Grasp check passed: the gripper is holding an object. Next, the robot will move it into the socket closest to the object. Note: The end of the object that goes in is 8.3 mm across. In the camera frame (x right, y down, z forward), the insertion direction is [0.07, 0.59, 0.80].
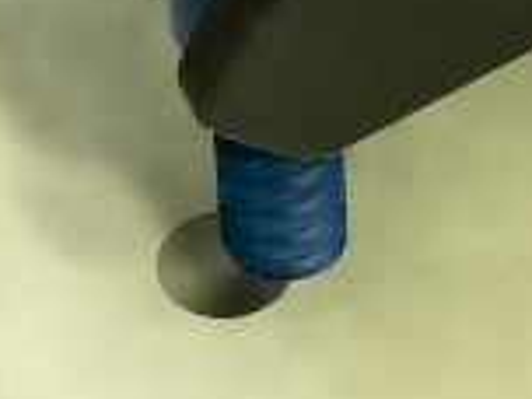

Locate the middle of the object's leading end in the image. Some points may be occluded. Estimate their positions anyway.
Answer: (284, 238)
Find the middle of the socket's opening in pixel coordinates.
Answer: (224, 263)
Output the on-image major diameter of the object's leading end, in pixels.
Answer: 128 px
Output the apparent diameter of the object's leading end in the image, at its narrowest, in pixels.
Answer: 92 px
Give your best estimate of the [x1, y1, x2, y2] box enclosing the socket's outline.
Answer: [157, 210, 290, 316]
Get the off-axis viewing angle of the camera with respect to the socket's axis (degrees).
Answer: 39°
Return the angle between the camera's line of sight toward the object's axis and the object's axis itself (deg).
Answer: 44°
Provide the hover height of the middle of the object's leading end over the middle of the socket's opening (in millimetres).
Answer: 3 mm
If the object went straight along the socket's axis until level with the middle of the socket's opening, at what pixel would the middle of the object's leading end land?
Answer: (284, 271)
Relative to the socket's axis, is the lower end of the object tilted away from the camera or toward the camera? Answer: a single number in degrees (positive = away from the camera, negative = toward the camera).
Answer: -4
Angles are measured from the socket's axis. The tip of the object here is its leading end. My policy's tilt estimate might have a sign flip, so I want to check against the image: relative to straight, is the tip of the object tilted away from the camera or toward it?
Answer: The tip is tilted toward the camera.
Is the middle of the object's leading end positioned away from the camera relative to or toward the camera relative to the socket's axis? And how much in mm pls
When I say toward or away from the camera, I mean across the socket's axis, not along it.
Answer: toward, 1 mm
